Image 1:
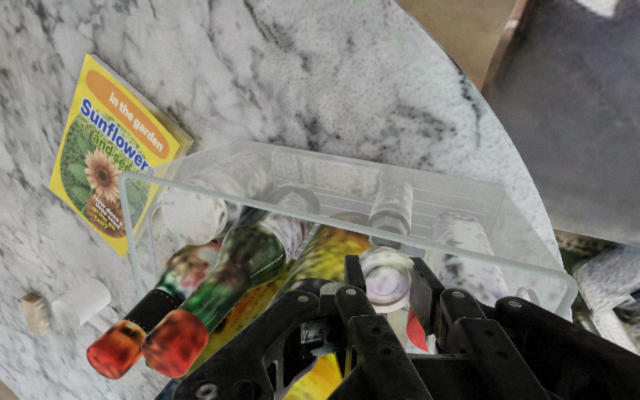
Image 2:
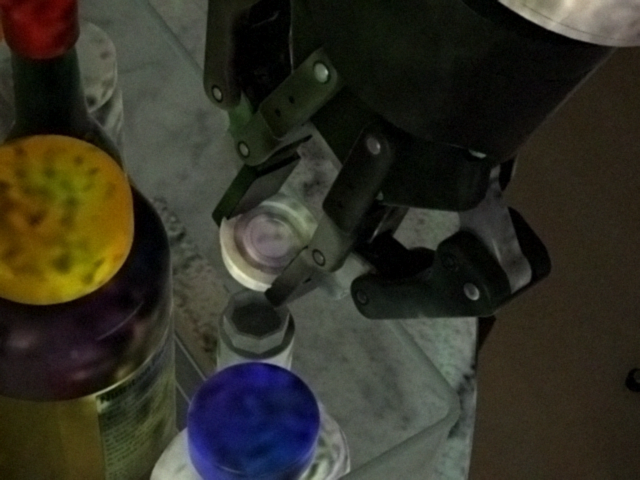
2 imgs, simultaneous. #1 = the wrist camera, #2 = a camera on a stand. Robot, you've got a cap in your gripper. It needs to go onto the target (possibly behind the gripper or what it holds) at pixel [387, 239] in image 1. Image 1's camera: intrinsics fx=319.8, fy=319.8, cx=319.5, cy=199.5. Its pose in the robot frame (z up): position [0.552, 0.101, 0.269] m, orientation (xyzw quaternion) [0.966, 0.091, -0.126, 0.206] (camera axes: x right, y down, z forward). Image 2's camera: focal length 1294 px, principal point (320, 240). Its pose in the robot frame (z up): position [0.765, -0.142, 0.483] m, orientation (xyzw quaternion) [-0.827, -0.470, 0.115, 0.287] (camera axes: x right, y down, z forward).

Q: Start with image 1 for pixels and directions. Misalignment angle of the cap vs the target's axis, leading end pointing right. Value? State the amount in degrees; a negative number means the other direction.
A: -15.8

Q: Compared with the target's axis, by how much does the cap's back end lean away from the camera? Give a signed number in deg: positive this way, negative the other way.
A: -5.7
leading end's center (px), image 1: (379, 269)
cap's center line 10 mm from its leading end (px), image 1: (383, 280)
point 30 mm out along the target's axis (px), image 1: (381, 265)
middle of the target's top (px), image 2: (256, 312)
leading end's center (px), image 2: (261, 253)
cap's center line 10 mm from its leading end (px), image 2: (270, 241)
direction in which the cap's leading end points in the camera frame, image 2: [-0.31, 0.41, 0.86]
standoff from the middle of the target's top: 36 mm
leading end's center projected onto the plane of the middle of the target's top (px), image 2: (257, 309)
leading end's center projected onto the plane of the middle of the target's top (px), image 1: (386, 237)
